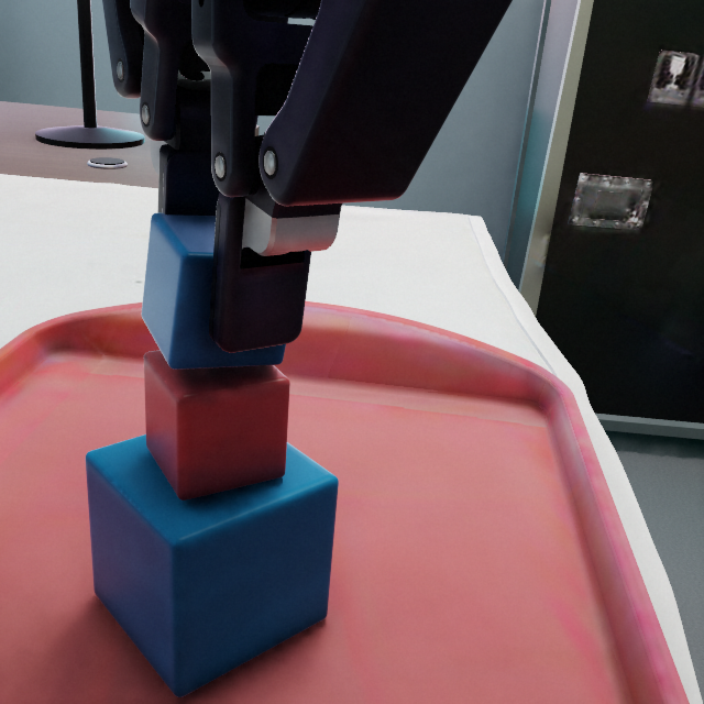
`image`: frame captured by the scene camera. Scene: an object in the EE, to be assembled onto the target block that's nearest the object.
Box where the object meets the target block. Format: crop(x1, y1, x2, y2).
crop(80, 230, 340, 490)
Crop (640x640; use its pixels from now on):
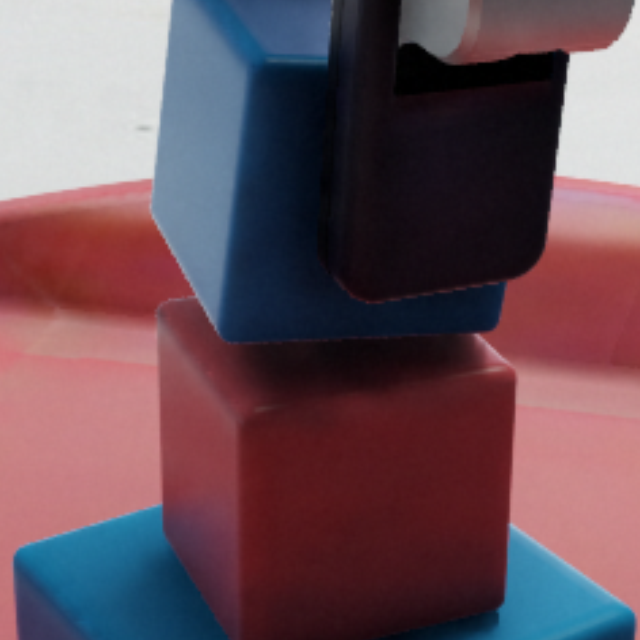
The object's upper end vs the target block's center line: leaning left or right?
Right
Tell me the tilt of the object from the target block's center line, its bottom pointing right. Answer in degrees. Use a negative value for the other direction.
-7
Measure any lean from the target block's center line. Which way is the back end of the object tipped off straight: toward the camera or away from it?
The back end is tipped toward the camera.
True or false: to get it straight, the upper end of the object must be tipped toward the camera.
False
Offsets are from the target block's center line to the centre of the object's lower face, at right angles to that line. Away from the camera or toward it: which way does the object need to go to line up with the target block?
toward
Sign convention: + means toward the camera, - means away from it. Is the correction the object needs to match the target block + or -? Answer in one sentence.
The correction is +.
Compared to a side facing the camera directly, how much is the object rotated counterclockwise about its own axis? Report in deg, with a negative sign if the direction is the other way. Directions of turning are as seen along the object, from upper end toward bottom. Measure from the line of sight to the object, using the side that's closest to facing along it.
22
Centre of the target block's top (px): (333, 331)
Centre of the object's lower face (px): (320, 275)
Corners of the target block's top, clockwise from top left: (152, 296), (408, 261), (522, 367), (242, 415)
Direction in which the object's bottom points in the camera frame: [-0.21, 0.88, 0.42]
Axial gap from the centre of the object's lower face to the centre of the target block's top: 5 mm
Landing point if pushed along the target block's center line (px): (320, 315)
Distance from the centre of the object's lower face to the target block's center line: 4 mm
